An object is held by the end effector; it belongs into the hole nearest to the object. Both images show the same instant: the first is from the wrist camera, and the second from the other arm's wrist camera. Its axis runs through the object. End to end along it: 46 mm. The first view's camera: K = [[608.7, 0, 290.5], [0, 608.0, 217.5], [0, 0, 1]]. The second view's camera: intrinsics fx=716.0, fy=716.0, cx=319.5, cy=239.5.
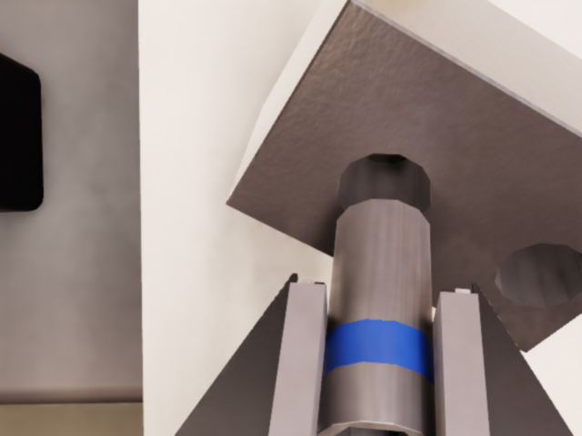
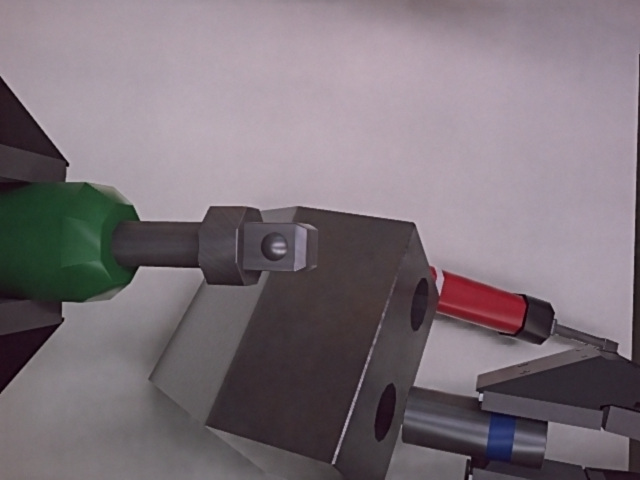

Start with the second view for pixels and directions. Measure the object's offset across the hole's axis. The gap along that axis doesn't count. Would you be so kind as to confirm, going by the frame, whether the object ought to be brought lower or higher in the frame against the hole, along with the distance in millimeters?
Lower, 1 mm

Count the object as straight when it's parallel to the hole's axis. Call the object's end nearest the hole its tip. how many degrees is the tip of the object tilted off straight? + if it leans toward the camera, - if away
+9°

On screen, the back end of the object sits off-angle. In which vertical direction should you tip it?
Down

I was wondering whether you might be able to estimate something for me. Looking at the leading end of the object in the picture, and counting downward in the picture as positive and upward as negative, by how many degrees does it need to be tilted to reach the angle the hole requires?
-4°

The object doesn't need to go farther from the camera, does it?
No, it doesn't.

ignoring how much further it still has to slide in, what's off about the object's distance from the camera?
it's too far

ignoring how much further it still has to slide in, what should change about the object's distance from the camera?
make it closer
